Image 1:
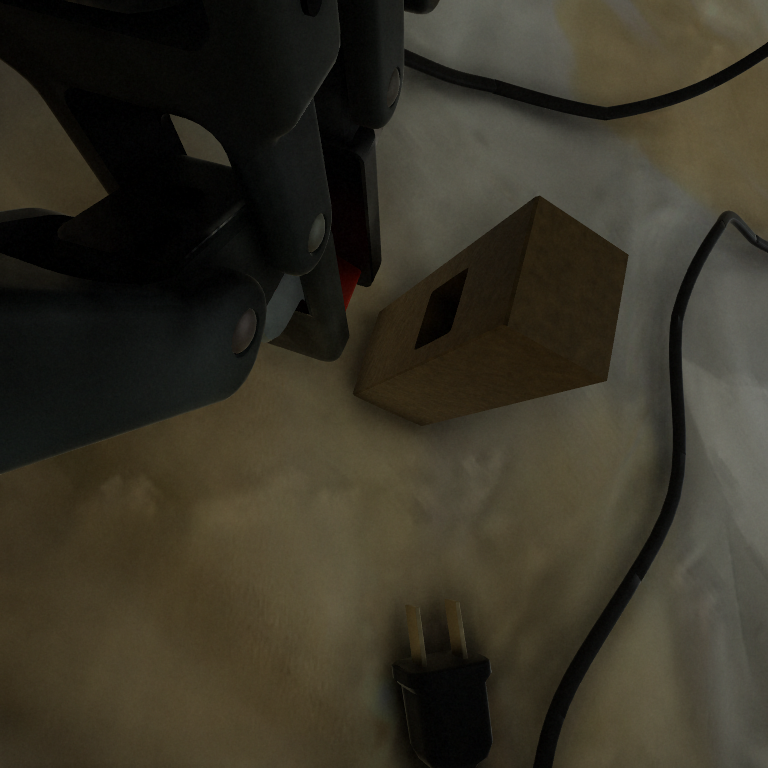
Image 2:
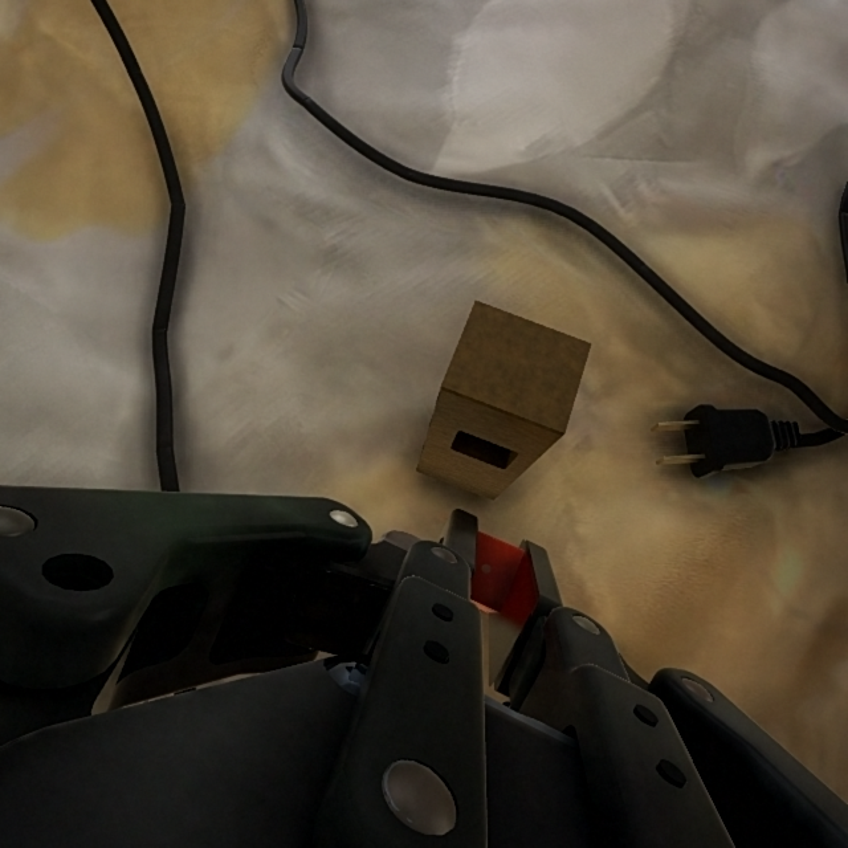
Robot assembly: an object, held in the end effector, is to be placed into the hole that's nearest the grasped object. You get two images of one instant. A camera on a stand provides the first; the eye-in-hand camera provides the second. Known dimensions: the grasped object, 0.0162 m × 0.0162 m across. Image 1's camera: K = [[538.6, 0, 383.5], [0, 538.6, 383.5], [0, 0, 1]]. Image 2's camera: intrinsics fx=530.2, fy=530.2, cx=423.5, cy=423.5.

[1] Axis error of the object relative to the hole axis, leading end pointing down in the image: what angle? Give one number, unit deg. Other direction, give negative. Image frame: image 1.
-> +3
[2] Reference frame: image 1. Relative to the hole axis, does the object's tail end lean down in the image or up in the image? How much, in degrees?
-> up, 3°
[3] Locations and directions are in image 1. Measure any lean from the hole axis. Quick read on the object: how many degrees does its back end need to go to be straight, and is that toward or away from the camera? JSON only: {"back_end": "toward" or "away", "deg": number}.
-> {"back_end": "toward", "deg": 2}
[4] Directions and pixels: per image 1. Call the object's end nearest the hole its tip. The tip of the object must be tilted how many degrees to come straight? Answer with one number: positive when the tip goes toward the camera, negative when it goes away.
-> -2°
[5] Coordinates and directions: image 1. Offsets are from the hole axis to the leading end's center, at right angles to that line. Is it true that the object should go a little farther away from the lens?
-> Yes
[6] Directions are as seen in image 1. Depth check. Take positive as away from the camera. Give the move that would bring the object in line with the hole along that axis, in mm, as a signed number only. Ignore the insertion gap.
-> +5.0
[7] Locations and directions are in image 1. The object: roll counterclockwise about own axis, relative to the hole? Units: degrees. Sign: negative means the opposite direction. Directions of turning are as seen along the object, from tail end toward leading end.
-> +11
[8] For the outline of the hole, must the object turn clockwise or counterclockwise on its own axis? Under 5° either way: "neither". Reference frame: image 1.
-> clockwise
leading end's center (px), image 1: (338, 311)
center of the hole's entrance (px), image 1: (440, 310)
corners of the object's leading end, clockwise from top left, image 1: (365, 265), (342, 322), (312, 355), (334, 301)
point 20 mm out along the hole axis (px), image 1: (366, 270)
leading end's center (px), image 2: (497, 544)
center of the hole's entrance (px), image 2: (482, 450)
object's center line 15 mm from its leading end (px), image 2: (475, 599)
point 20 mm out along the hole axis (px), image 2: (458, 518)
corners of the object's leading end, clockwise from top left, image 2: (468, 525), (529, 551), (523, 562), (469, 538)
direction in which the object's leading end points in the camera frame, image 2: [0.42, -0.85, 0.34]
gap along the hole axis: 22.5 mm
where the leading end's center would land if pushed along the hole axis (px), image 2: (522, 466)
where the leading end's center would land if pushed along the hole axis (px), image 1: (426, 354)
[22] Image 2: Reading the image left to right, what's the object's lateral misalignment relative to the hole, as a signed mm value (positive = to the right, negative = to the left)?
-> +11.5 mm
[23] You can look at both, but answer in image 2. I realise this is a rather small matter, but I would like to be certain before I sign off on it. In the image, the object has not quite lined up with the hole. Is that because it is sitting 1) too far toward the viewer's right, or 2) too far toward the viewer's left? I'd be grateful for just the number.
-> 1
